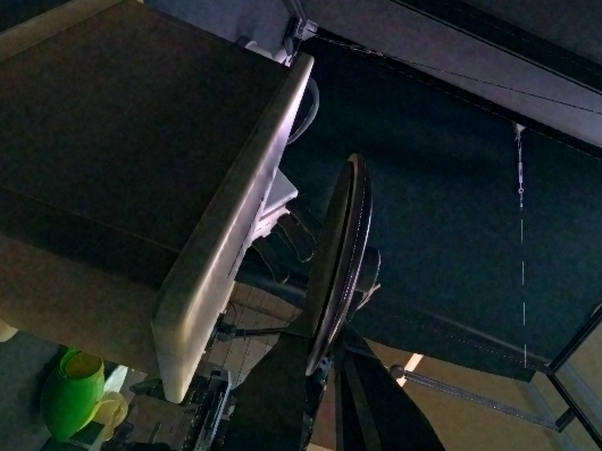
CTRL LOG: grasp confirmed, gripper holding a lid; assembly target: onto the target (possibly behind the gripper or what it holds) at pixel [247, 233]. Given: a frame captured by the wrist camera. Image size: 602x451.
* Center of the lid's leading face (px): (322,254)
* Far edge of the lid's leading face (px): (315,252)
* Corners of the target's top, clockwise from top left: (317,52), (263,209), (180,406), (185,323)
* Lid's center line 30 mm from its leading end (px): (373,268)
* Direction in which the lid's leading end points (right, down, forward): [-0.97, -0.26, -0.01]
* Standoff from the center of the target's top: 44 mm
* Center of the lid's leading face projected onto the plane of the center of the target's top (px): (249,227)
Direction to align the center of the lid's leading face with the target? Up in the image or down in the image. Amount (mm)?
Down, 3 mm
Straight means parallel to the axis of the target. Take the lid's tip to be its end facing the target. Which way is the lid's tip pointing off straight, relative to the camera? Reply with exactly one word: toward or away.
away
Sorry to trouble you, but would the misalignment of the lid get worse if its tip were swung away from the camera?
Yes
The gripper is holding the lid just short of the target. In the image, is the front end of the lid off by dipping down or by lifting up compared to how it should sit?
down
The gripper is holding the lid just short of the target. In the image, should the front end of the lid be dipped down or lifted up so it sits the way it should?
up
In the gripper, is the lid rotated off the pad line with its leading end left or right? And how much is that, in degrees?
Left, 89°
